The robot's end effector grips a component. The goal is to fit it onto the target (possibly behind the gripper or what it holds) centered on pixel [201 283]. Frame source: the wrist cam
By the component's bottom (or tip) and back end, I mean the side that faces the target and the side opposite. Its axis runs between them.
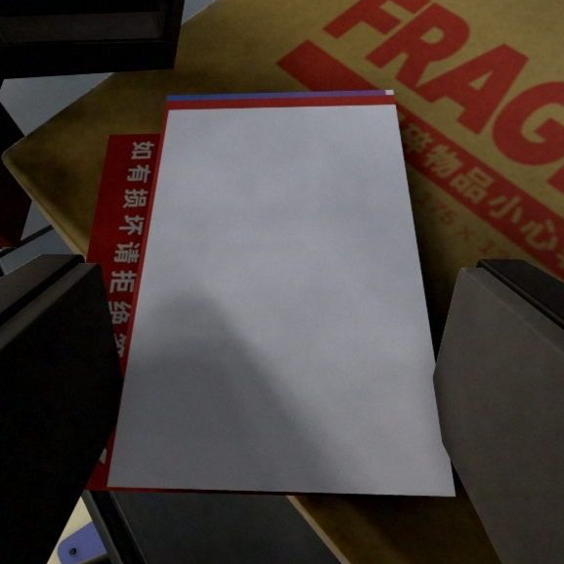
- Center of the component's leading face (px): (276, 248)
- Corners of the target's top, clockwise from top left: (108, 133), (320, 127), (334, 498), (41, 491)
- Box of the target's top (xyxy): [41, 127, 334, 498]
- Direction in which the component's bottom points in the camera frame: [0.05, 0.40, 0.91]
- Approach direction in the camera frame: [0.06, 0.34, 0.94]
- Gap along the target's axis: 8.3 mm
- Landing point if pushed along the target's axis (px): (277, 268)
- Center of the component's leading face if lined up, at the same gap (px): (193, 264)
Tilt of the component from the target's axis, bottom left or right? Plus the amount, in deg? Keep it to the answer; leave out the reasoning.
Left, 1.2°
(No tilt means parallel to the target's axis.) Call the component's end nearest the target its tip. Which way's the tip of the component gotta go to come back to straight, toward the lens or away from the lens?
Away
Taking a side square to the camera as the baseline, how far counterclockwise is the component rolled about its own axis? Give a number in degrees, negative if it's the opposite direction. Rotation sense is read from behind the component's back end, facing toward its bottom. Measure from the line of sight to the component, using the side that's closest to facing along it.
-1.1
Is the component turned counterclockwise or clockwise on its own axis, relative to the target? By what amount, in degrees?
Clockwise, 0.2°
